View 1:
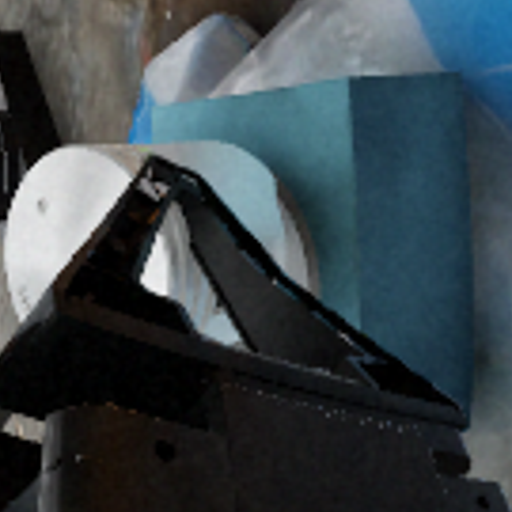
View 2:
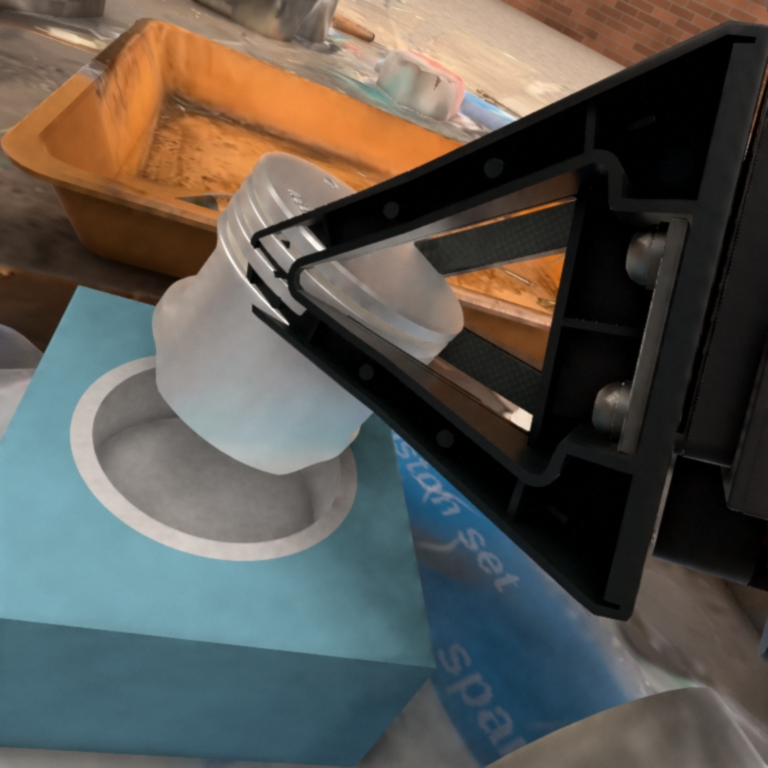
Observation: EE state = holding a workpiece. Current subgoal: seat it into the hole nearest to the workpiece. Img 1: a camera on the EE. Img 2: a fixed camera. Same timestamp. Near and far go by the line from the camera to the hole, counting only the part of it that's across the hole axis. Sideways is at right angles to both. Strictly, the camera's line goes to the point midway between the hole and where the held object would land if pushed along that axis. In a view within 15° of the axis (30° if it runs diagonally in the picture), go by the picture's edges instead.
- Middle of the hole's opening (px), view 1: (238, 273)
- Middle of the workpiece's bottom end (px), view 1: (209, 243)
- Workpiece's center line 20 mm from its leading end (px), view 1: (157, 253)
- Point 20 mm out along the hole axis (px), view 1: (175, 285)
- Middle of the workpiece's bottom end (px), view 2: (248, 384)
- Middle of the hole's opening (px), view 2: (225, 442)
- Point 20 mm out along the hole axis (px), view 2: (249, 377)
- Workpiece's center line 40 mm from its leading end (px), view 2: (352, 259)
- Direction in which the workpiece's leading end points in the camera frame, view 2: [-0.64, 0.66, 0.39]
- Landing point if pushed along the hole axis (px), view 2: (236, 416)
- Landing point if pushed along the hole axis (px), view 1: (240, 238)
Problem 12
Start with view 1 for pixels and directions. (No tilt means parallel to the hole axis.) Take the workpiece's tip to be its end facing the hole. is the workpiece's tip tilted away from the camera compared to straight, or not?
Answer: yes
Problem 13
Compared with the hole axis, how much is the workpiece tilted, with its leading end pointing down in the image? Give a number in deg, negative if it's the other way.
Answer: -2
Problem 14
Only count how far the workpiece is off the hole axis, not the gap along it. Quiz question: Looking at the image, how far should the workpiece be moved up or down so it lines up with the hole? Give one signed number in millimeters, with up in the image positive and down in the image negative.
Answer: -9.5 mm
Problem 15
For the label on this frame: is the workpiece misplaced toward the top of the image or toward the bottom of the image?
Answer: Top
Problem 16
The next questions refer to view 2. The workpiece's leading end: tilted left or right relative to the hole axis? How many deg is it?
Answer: Left, 17 deg
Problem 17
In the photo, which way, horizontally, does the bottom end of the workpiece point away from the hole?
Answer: Left
